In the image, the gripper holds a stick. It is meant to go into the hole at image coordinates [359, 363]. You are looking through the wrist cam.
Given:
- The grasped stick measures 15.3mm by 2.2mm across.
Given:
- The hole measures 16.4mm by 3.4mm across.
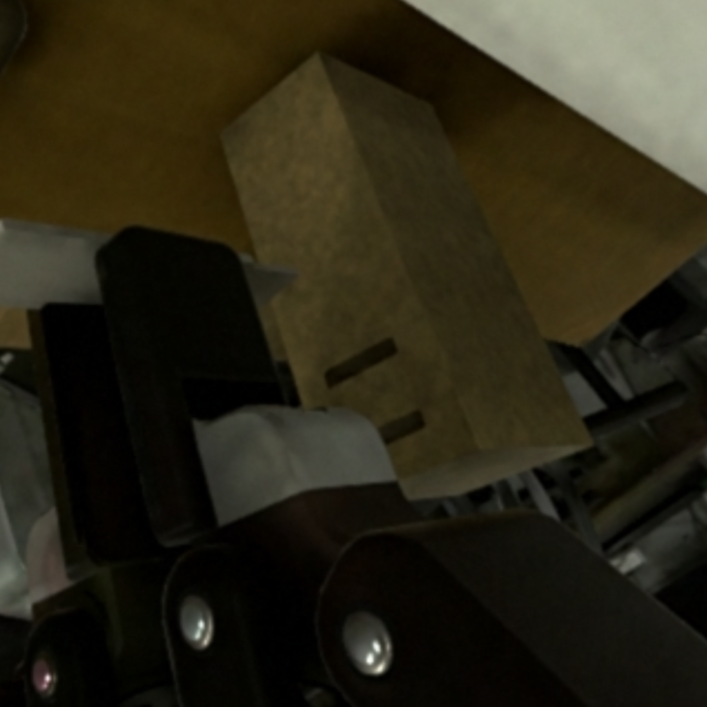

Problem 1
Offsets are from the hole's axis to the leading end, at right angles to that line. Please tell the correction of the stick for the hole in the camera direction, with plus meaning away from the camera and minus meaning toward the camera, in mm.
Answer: -2.8 mm

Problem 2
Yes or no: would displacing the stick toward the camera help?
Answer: Yes

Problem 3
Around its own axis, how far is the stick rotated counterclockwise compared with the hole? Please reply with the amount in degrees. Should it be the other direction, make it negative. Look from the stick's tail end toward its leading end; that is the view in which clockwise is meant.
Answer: 7.1

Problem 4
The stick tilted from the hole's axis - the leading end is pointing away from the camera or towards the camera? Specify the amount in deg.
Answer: away, 1.2°

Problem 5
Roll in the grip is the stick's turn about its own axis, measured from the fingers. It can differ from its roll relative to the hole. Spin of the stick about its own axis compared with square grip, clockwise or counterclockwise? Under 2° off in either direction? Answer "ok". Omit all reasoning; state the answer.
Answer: counterclockwise

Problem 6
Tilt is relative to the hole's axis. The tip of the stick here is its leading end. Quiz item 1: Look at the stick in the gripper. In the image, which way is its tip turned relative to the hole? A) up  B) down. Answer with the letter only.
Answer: A

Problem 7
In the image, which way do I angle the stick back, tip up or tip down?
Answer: Tip down

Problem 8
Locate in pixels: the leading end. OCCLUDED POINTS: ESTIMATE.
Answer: (275,291)

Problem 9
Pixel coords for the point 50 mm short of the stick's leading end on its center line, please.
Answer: (13,264)

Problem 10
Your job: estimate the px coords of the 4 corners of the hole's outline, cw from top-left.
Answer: (322,372), (392,335), (399,353), (328,389)

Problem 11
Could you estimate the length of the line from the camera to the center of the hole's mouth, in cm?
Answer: 15.3 cm

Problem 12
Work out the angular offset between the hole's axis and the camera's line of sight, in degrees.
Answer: 35.7°

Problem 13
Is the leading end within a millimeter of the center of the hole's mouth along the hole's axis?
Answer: no

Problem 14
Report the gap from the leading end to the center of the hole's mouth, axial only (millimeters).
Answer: 21.0 mm

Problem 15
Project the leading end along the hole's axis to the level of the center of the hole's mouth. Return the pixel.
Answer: (351,304)
